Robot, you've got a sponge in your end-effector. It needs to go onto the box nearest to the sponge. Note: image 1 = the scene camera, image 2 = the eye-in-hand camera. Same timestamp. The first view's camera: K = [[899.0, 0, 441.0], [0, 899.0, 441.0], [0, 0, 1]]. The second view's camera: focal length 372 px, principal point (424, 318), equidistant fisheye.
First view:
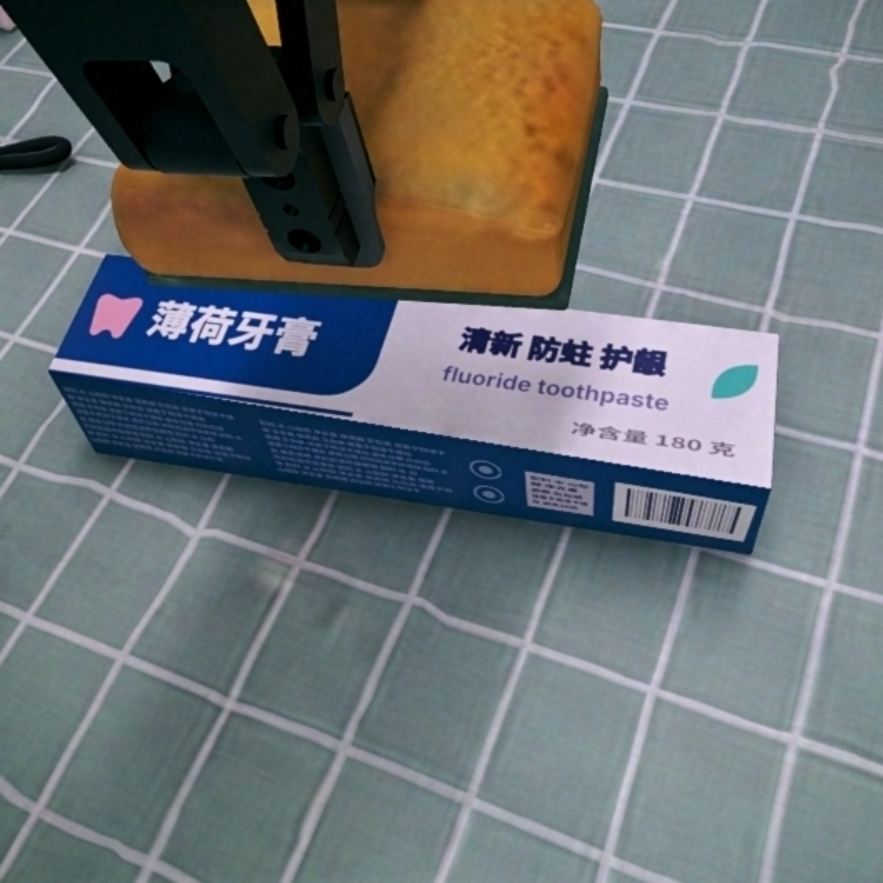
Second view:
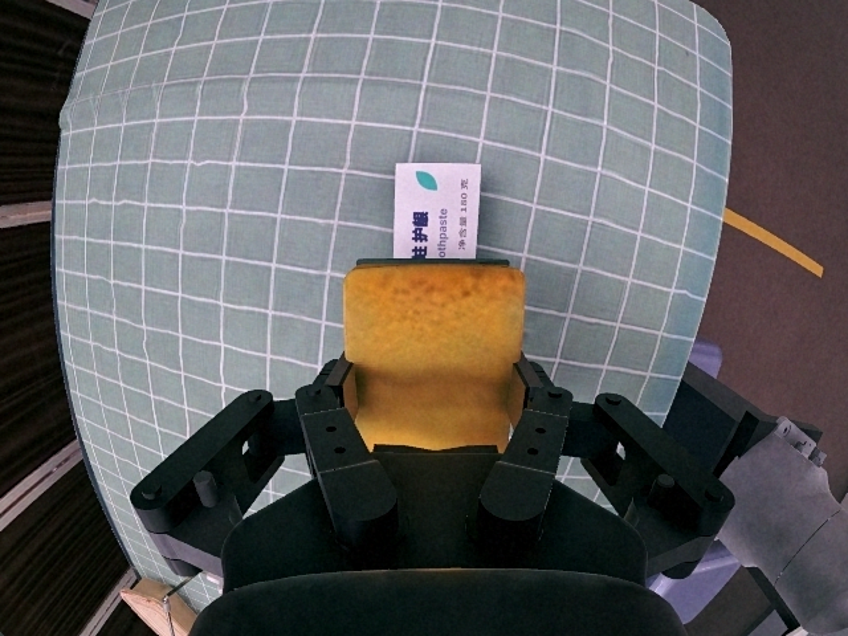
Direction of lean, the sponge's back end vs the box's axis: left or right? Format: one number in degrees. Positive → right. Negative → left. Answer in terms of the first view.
-2.5
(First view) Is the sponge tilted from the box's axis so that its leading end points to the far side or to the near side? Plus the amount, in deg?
0.9° to the near side
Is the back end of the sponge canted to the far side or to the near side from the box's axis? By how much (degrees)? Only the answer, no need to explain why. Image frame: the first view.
0.9° to the far side
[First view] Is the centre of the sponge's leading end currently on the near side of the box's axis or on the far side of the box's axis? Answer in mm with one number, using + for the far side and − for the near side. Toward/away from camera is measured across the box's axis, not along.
-5.2
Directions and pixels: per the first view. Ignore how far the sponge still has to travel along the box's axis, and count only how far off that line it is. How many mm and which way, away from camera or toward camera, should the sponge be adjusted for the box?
5.2 mm away from the camera.
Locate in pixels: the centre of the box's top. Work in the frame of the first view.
(391, 354)
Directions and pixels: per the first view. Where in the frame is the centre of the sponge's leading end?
(382, 191)
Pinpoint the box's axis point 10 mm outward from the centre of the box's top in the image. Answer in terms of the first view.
(385, 334)
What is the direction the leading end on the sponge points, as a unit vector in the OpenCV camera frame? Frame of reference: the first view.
[0.18, 0.51, 0.84]
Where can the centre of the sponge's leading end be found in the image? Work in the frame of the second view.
(432, 363)
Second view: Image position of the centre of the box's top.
(431, 338)
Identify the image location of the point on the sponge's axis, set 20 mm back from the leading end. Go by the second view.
(432, 382)
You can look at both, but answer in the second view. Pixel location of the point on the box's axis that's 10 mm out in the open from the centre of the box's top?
(431, 343)
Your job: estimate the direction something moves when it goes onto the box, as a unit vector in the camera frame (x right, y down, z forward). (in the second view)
[0.02, -0.26, 0.97]
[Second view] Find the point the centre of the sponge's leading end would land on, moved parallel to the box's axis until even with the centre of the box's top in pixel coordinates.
(432, 323)
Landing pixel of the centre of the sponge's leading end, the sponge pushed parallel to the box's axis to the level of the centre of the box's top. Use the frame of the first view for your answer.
(424, 359)
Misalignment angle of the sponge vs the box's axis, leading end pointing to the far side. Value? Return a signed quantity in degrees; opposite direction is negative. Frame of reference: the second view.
-2.6
